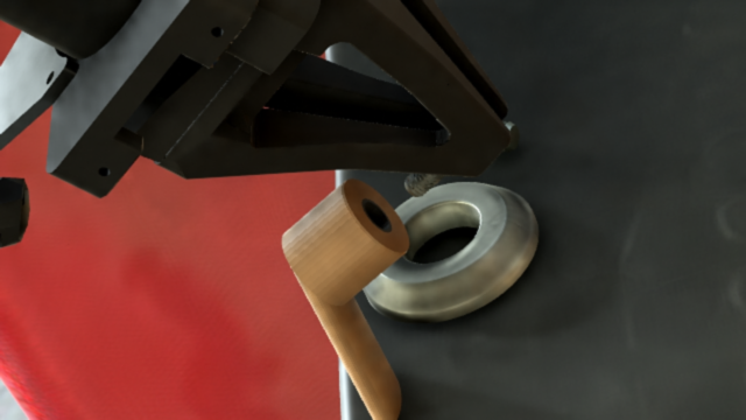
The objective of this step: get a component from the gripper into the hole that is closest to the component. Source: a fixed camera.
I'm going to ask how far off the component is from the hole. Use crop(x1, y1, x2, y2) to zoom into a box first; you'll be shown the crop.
crop(340, 140, 460, 260)
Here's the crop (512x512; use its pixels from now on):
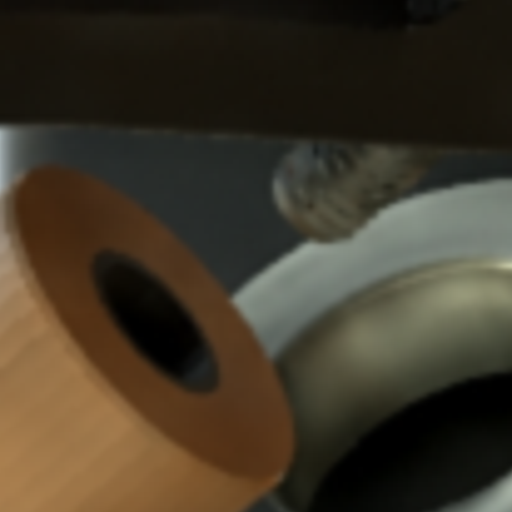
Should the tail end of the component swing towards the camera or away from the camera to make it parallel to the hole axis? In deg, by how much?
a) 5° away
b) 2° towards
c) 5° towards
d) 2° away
a
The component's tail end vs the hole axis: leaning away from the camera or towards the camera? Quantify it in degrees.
Towards, 5°
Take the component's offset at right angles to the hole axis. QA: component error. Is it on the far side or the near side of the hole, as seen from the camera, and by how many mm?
Far side, 7.7 mm
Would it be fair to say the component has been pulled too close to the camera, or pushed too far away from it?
pushed
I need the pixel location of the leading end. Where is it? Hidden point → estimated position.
(304, 210)
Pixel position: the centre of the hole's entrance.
(155, 322)
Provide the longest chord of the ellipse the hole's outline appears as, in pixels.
151 px
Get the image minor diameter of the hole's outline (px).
57 px
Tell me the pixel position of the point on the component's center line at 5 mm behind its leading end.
(363, 158)
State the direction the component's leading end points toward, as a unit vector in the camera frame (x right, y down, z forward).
[-0.67, 0.59, 0.46]
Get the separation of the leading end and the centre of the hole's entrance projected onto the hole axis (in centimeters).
0.83 cm
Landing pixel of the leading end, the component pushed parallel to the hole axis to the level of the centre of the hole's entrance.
(201, 297)
